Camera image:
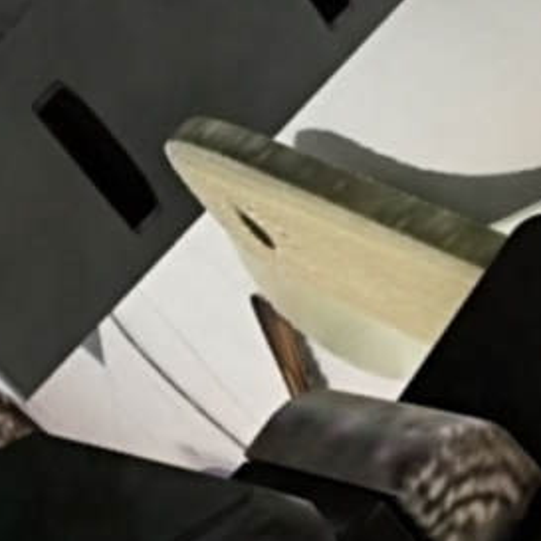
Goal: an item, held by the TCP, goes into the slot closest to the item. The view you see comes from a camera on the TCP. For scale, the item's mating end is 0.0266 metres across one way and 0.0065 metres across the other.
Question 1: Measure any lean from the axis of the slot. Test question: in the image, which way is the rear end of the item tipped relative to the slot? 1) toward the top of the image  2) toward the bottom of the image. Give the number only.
2
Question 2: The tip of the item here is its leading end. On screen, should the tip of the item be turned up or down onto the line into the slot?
down
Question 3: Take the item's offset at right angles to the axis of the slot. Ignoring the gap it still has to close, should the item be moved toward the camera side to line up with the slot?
Yes
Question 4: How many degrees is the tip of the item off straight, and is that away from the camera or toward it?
4°, away from the camera
